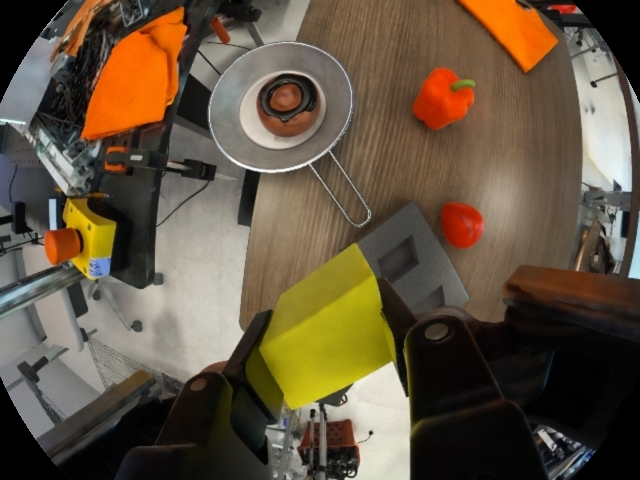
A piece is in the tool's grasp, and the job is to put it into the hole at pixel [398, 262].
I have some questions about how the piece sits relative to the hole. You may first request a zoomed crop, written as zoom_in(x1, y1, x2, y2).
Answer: zoom_in(160, 90, 480, 410)
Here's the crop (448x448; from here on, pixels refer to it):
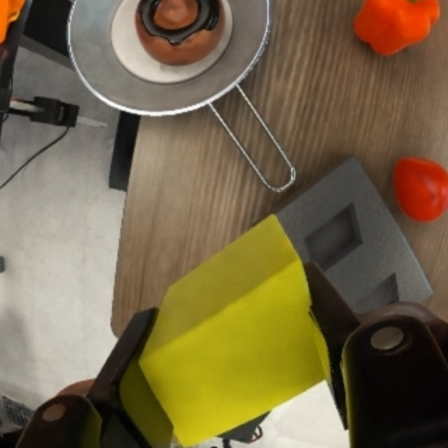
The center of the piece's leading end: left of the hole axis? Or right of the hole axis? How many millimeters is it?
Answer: 67.1 mm left
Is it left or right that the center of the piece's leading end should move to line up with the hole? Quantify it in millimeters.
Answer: 67.1 mm right
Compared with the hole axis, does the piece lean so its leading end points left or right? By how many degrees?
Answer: 0°
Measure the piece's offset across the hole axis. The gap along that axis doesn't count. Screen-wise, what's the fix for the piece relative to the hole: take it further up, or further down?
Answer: Take it further down on the screen.
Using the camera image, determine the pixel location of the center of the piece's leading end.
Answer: (233, 292)
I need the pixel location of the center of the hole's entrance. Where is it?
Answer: (334, 240)
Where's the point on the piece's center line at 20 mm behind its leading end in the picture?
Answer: (233, 325)
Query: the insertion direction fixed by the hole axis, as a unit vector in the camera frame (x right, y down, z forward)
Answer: [0.03, -0.16, 0.99]
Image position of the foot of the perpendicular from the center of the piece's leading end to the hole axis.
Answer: (420, 320)
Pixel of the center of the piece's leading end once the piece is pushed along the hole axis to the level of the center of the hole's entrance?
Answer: (233, 220)
